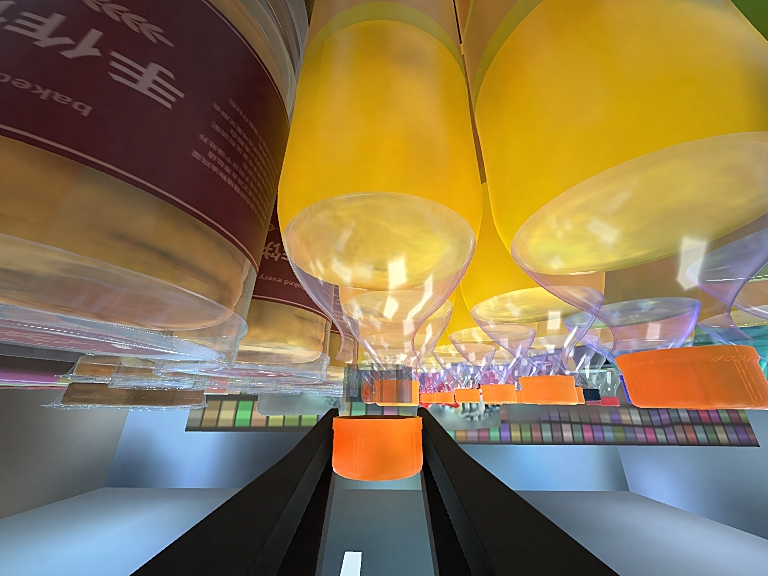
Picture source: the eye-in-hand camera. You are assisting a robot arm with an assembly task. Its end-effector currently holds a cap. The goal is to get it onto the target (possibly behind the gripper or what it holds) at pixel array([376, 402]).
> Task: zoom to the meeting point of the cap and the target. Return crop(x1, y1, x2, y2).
crop(330, 360, 490, 520)
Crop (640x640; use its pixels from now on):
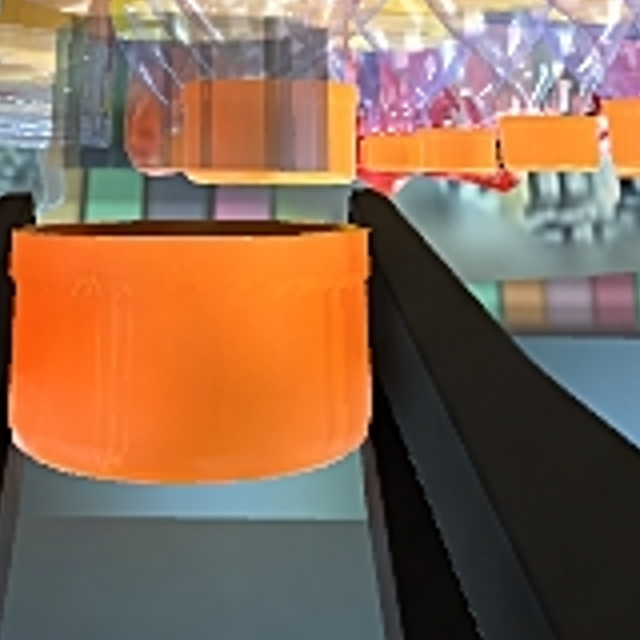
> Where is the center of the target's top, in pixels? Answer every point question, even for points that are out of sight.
x=186, y=170
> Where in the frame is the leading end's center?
x=191, y=227
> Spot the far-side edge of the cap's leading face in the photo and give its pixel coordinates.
x=191, y=219
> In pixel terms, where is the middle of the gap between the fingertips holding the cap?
x=193, y=242
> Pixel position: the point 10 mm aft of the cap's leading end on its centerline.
x=190, y=356
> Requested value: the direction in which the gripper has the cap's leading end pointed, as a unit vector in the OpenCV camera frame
[0.00, -0.92, 0.38]
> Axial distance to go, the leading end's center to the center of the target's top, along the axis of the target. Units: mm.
4.7 mm
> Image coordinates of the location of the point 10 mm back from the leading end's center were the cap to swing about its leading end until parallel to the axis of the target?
x=188, y=356
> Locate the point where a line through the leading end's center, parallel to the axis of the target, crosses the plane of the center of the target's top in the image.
x=192, y=170
